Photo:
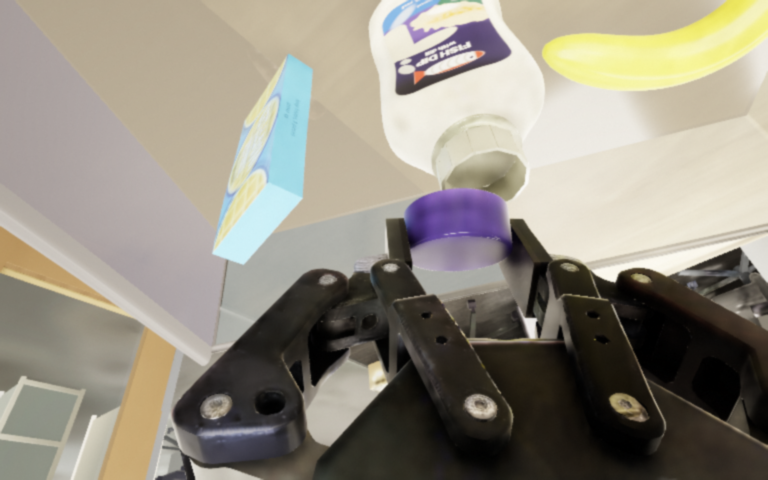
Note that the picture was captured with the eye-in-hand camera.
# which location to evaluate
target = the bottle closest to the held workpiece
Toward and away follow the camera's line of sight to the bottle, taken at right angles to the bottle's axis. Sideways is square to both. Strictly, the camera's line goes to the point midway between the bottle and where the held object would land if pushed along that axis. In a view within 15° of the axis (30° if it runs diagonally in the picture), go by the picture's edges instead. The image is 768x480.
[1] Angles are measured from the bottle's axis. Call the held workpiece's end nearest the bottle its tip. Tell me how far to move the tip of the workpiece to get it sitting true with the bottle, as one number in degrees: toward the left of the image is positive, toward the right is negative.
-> 10°

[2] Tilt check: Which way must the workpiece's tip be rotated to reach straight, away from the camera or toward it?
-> The tip must be rotated 15° away from the camera.

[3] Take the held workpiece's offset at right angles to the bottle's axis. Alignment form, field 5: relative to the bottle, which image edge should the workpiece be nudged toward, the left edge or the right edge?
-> Right edge

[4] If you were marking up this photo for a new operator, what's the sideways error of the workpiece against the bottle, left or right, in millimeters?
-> Left, 15.0 mm

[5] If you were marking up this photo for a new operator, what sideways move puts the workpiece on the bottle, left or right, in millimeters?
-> Right, 15.0 mm
